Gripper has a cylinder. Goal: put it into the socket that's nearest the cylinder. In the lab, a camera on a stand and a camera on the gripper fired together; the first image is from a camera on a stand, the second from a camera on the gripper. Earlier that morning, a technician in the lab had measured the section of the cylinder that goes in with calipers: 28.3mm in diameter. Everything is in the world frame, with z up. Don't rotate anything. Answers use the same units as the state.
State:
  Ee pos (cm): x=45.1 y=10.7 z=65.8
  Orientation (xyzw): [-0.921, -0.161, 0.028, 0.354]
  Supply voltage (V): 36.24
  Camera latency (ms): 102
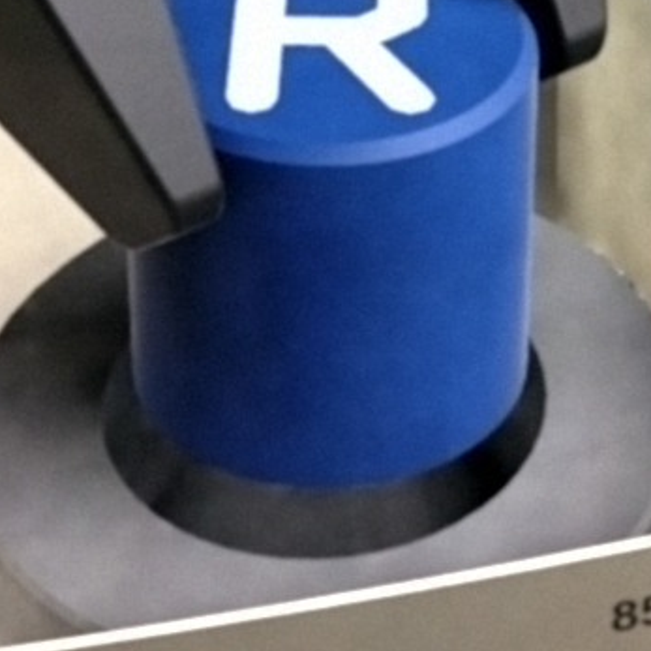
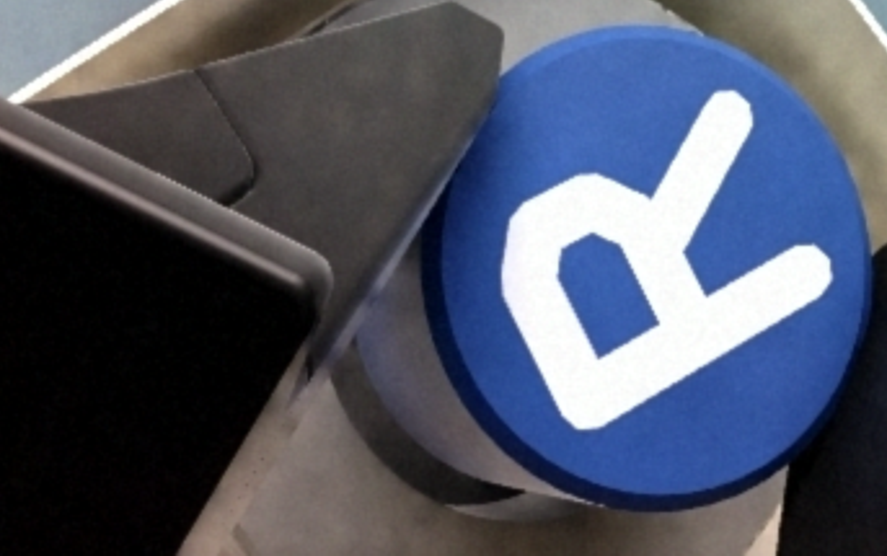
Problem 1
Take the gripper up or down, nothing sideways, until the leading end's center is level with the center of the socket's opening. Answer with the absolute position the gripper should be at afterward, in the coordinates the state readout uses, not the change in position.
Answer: x=45.1 y=10.7 z=65.5
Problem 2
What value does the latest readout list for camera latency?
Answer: 102 ms
